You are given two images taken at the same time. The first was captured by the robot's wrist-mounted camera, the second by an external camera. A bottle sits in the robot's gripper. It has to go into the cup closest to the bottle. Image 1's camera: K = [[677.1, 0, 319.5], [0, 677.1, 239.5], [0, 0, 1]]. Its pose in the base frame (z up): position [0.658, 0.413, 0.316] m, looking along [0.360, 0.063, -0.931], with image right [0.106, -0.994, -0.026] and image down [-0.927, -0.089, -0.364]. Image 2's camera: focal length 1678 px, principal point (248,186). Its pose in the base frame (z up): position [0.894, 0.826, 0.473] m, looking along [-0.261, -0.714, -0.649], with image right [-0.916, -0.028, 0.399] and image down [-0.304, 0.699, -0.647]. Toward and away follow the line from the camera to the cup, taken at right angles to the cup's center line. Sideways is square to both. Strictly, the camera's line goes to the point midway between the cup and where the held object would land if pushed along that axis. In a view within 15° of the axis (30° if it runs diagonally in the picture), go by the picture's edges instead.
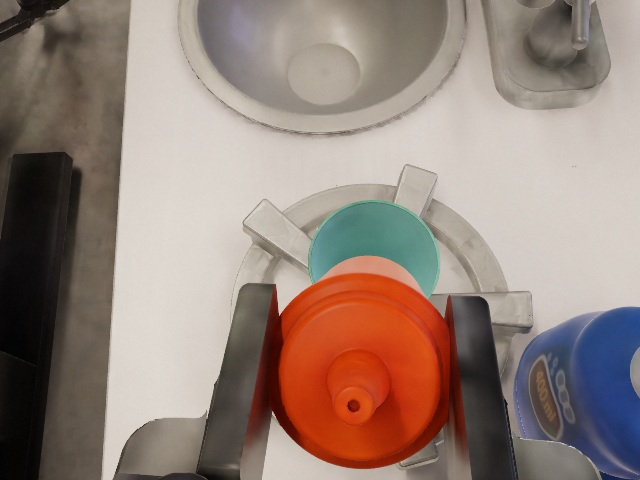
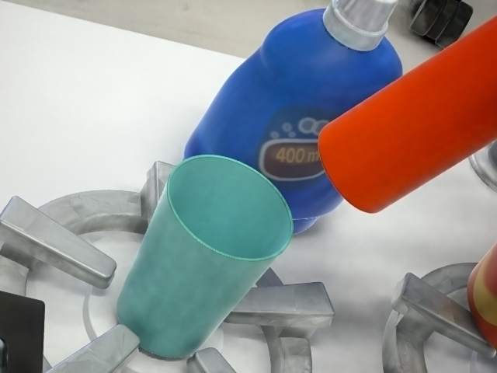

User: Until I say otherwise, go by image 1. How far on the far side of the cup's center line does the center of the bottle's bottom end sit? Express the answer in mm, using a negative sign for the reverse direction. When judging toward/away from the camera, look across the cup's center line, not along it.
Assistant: -29.8

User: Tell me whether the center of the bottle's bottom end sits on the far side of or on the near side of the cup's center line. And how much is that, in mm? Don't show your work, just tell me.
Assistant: near side, 29.8 mm

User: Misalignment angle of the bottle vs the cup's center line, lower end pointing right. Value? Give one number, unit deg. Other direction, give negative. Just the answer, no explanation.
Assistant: 0

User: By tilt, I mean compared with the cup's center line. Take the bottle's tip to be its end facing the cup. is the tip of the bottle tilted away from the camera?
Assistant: yes

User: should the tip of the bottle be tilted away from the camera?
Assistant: no
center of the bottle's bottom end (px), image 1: (368,313)
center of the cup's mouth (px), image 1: (373,260)
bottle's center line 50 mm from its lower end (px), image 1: (364,339)
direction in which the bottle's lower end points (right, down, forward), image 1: [0.09, -0.01, 1.00]
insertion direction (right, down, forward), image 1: [0.03, 0.36, 0.93]
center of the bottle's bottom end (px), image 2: (350,169)
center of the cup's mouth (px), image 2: (231,206)
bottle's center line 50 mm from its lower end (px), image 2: (464,97)
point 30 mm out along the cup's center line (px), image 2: (265,150)
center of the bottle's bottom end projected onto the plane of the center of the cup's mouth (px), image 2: (307,233)
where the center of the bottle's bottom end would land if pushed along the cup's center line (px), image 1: (364,339)
